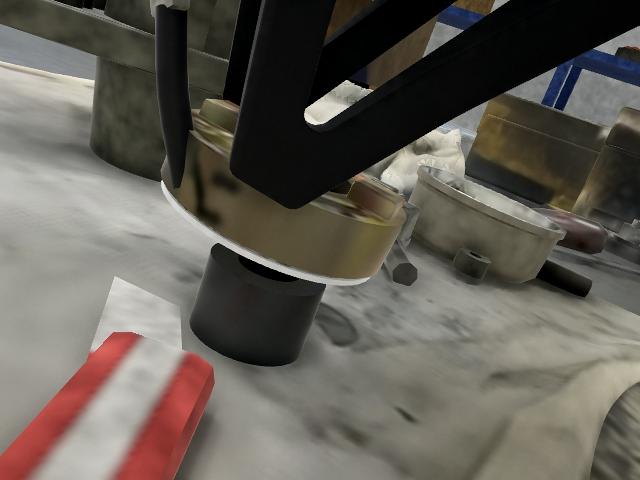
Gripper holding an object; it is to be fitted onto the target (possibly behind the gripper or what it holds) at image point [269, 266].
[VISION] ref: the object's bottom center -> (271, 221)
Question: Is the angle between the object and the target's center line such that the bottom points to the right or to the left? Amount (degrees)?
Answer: 6° left
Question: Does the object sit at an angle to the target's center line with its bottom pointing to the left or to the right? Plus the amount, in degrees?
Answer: 6° left
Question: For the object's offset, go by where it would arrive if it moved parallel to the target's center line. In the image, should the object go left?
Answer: No
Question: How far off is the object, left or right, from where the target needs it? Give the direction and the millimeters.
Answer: 2.8 mm left
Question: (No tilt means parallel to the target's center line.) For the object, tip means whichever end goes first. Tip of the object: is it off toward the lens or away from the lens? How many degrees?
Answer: Away from the lens, 2°
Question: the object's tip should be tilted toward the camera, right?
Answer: yes
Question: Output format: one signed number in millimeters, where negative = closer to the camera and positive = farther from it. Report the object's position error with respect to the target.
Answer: 11.1
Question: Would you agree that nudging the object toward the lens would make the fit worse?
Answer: No
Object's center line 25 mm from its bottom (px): (317, 122)
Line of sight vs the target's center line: 70°
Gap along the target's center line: 6.4 mm
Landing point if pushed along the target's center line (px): (262, 246)
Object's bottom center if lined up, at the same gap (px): (278, 239)
